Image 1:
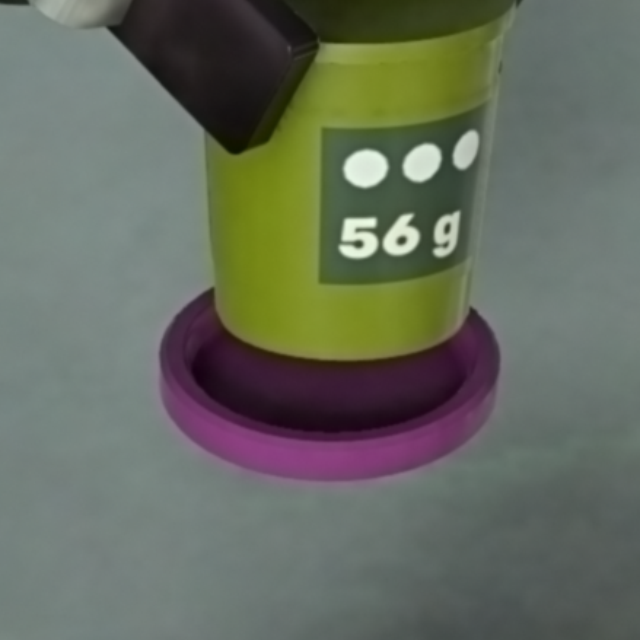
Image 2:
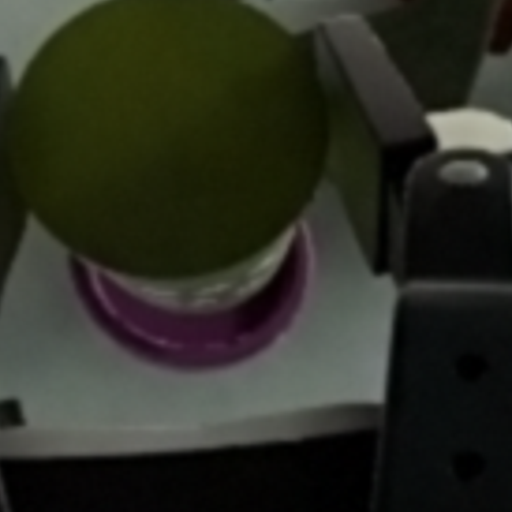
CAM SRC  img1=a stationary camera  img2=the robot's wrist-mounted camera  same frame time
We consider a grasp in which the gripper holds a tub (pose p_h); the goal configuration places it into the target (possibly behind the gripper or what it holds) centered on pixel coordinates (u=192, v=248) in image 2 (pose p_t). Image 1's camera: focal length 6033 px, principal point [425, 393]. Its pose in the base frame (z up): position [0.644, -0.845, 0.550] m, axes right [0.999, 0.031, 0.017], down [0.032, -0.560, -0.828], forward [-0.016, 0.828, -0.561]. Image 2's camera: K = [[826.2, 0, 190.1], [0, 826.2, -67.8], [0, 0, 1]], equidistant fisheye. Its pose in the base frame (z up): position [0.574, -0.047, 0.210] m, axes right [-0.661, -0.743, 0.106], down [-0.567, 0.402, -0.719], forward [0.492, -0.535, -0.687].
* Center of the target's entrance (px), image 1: [329, 349]
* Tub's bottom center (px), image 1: [342, 315]
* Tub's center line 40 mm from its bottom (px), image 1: [345, 56]
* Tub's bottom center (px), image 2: [194, 224]
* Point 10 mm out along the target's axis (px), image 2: [197, 227]
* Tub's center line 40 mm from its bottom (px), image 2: [183, 144]
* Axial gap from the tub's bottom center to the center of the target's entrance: 6.9 mm
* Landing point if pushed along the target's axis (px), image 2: [190, 238]
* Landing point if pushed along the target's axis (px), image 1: [341, 354]
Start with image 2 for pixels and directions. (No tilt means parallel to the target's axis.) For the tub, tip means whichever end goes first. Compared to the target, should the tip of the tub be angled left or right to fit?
Left.
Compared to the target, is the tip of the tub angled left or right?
Right.
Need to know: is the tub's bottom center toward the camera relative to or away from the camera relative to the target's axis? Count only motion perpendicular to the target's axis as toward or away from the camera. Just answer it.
Away
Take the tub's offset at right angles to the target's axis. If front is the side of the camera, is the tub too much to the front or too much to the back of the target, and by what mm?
Too much to the back, 2.0 mm.
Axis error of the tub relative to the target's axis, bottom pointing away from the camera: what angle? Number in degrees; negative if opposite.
10
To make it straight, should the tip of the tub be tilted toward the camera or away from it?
The tip should be tilted 10° toward the camera.
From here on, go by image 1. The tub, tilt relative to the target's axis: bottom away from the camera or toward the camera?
Toward
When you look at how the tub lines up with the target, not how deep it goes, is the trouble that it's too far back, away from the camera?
No
